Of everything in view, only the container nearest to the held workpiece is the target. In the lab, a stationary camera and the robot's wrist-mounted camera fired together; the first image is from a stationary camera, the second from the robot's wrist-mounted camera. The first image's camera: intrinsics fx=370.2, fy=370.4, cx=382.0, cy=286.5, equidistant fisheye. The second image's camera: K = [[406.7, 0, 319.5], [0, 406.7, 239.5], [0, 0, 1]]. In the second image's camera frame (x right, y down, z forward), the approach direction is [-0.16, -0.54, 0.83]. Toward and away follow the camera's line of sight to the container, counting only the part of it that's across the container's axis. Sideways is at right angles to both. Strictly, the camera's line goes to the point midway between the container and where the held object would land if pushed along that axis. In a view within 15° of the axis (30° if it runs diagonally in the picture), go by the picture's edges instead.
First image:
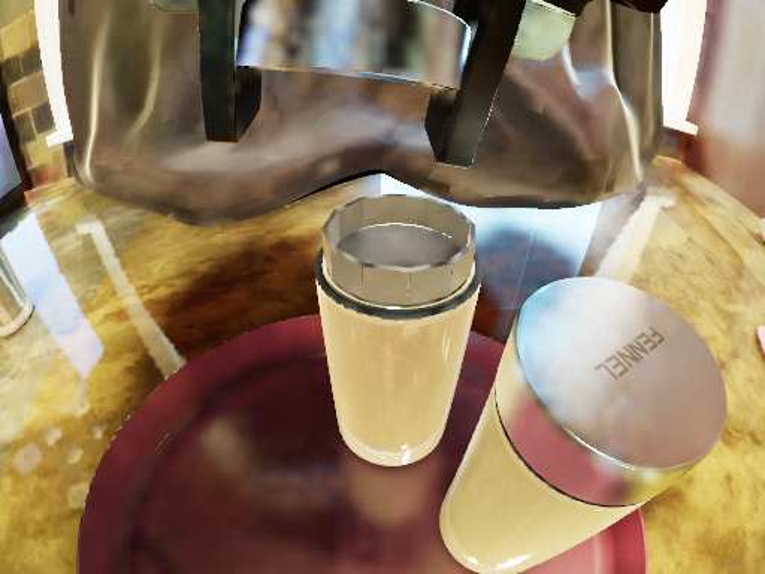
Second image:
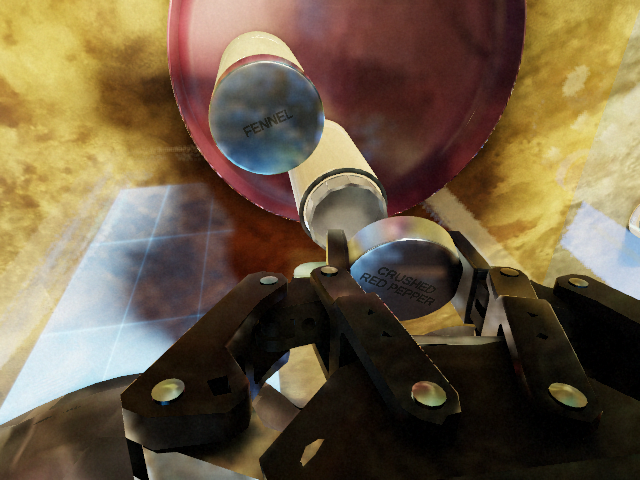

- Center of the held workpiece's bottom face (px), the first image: (348, 74)
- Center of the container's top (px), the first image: (400, 225)
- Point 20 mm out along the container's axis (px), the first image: (402, 145)
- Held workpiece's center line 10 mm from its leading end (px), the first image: (355, 25)
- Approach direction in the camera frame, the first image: [0.00, 0.78, 0.63]
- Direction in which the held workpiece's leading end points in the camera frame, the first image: [-0.14, 0.85, 0.51]
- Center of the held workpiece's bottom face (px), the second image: (397, 260)
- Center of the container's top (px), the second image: (348, 220)
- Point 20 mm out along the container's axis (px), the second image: (358, 244)
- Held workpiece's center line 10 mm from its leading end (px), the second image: (401, 279)
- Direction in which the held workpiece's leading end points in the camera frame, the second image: [-0.01, -0.65, 0.76]
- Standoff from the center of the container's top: 36.1 mm
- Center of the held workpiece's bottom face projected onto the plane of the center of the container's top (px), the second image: (372, 215)
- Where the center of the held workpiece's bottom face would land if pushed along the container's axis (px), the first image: (353, 231)
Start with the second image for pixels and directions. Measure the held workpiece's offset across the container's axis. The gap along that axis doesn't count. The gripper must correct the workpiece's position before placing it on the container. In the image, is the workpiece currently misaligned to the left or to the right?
To the right
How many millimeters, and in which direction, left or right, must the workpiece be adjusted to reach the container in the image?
11.0 mm, left
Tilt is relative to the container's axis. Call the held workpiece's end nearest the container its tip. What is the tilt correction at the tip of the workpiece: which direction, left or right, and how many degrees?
Left, 11°
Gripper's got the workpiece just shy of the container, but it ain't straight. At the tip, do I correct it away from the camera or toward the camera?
Away
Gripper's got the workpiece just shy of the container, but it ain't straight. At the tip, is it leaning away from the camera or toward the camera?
Toward
